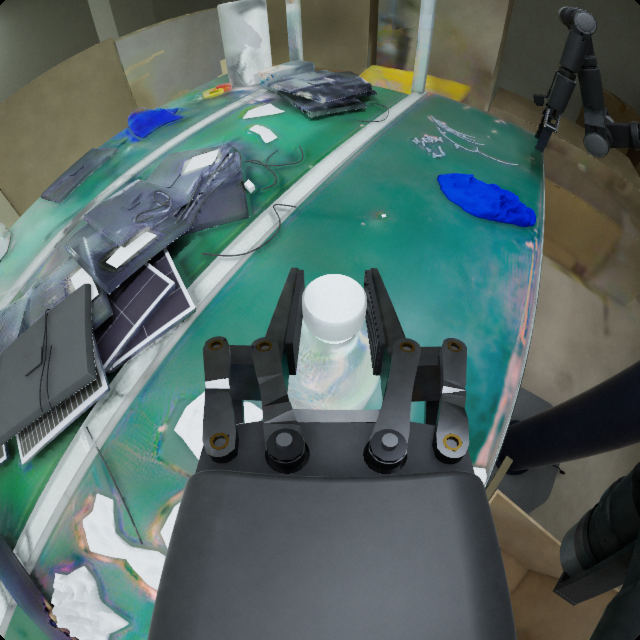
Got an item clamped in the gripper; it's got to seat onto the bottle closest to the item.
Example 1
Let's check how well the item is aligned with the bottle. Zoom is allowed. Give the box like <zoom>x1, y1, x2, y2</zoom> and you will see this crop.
<zoom>270, 280, 370, 380</zoom>
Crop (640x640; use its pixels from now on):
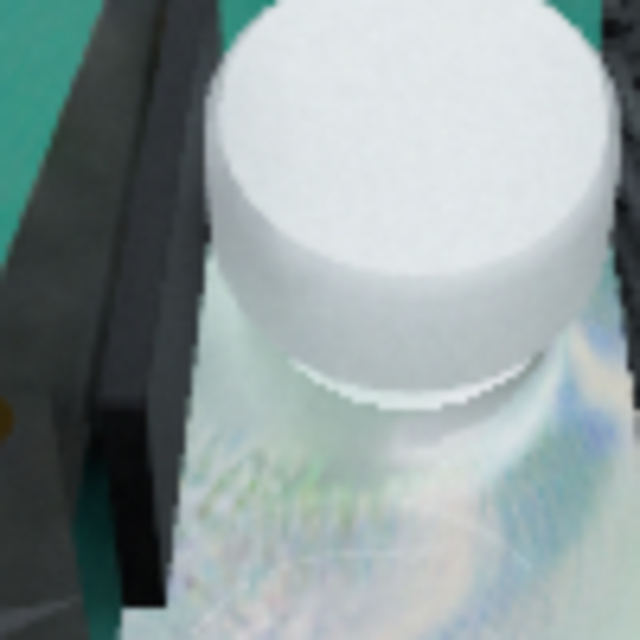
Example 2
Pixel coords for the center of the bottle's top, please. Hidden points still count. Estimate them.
(408, 266)
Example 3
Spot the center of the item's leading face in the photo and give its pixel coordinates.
(409, 221)
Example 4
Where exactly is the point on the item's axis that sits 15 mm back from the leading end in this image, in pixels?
(413, 123)
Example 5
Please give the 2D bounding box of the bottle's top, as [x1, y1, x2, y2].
[252, 134, 565, 409]
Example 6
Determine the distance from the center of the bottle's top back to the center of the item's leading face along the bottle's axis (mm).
12.2 mm
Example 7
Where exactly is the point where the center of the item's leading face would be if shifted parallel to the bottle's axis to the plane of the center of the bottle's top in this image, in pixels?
(407, 285)
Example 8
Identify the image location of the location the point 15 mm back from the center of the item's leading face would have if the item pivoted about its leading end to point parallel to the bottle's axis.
(413, 130)
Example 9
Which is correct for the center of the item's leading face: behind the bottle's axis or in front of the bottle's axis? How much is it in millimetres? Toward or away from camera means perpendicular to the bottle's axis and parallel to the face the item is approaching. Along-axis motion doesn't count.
In front, 2.1 mm
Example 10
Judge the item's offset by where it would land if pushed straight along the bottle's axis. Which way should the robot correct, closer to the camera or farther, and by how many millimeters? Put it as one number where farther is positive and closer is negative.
+2.1 mm
